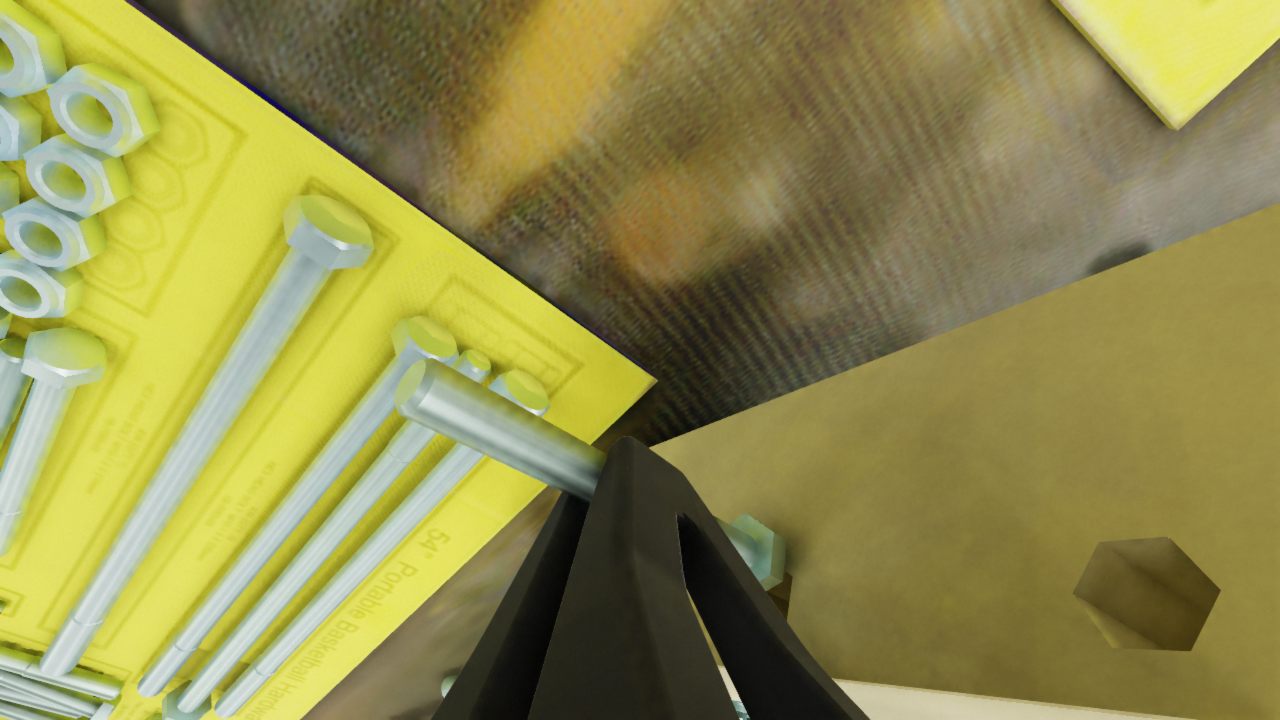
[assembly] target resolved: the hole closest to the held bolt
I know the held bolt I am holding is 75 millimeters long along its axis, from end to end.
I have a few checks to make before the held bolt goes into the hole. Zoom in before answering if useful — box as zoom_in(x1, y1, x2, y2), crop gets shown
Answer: zoom_in(470, 270, 920, 720)
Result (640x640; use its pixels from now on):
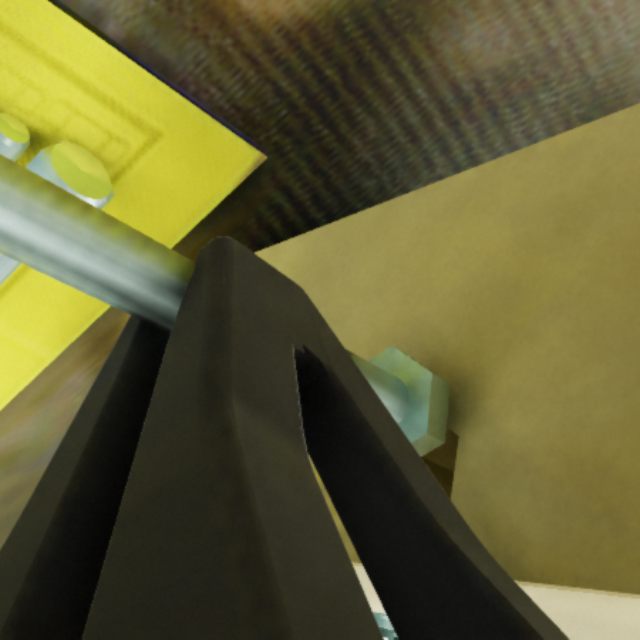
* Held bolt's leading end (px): (407, 413)
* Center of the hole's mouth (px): (417, 468)
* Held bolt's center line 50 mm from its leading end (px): (137, 274)
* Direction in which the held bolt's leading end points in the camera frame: [0.65, 0.47, 0.60]
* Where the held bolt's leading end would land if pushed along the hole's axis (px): (422, 420)
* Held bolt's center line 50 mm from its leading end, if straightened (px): (81, 254)
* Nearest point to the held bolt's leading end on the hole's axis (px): (402, 461)

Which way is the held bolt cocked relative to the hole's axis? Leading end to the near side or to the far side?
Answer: Far side

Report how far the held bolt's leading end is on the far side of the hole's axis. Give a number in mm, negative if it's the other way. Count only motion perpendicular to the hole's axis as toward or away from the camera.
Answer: +2.5

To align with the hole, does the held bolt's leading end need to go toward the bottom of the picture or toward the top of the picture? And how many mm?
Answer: Down, 5.9 mm

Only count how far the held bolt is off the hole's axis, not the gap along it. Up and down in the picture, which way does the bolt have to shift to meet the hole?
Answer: Down
